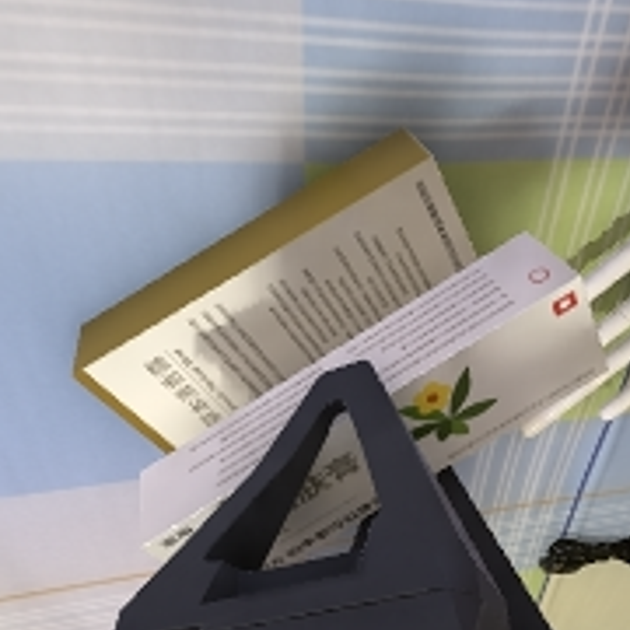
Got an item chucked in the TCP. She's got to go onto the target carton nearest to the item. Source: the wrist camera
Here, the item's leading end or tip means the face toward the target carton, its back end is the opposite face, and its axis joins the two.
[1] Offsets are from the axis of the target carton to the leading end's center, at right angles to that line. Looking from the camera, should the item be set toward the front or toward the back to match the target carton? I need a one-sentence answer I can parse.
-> It should be set toward the back.
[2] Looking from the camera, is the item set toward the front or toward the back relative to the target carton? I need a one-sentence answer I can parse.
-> It is set toward the front.
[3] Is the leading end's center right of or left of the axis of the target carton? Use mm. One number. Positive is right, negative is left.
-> 13.6
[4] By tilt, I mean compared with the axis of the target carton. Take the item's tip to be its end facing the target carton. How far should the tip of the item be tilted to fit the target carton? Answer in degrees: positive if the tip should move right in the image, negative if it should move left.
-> +3°
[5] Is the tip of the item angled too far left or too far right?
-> Too far left
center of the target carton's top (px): [292, 330]
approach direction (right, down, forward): [-0.26, -0.60, 0.76]
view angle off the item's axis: 42°
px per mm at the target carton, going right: 2.8
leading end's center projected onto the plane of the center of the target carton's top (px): [323, 304]
